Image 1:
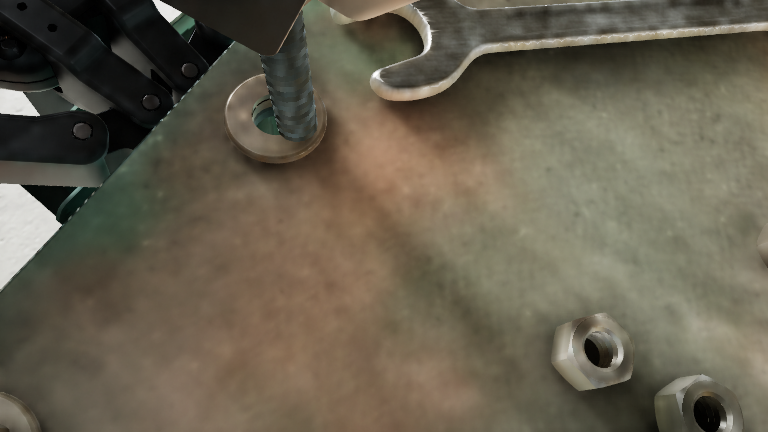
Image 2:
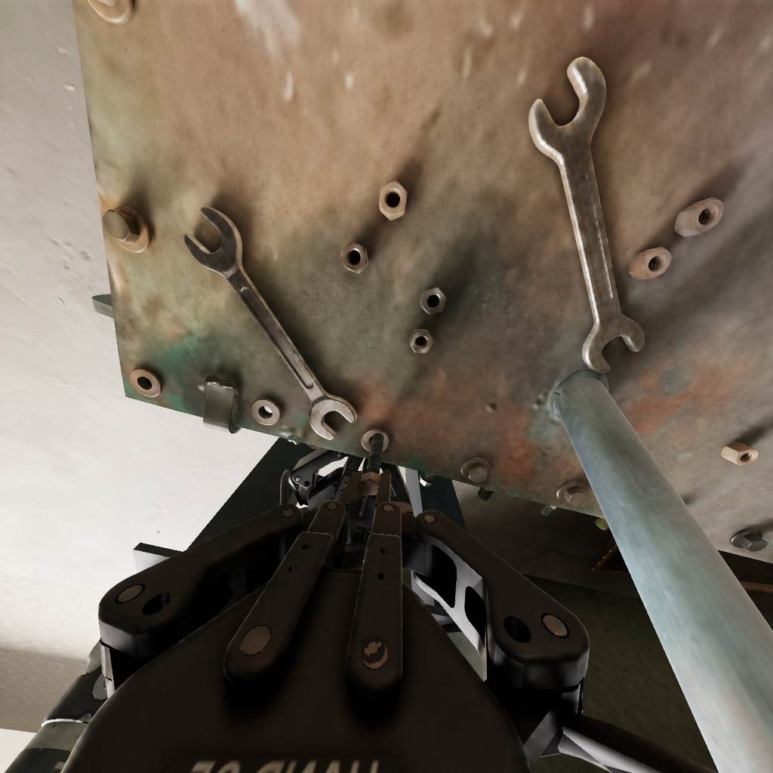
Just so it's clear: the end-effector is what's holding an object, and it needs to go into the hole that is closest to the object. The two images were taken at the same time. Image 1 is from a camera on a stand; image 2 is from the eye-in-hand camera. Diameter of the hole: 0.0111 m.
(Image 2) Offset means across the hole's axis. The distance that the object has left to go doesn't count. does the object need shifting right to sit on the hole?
no
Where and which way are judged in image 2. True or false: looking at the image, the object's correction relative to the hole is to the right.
False
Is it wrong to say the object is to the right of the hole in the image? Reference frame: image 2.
No
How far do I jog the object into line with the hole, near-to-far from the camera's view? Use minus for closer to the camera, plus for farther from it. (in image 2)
+6.6 mm
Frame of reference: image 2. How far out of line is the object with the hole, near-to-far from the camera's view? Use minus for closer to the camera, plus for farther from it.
-6.6 mm
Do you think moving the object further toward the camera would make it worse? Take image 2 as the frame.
Yes
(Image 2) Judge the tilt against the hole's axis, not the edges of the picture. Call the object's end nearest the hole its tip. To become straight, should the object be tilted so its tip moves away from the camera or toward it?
It should be tilted so its tip moves away from the camera.
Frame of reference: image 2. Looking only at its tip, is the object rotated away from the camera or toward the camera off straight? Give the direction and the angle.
Toward the camera, 9.6°
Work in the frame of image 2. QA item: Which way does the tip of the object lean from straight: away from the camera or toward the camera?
The tip leans 9.6° toward the camera.
